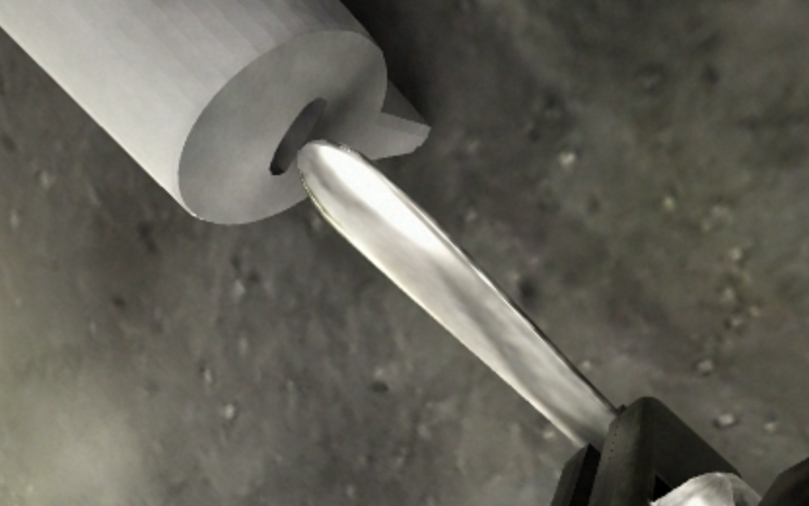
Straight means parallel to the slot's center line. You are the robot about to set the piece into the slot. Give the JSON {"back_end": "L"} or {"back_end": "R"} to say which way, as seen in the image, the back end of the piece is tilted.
{"back_end": "R"}
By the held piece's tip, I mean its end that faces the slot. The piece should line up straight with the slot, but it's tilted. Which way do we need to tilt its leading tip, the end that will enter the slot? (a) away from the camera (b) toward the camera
b
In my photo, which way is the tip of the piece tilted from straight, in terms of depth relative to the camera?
Away from the camera
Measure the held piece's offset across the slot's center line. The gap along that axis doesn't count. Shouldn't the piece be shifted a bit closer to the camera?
Yes
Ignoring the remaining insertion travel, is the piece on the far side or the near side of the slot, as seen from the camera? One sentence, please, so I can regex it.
It is on the far side.
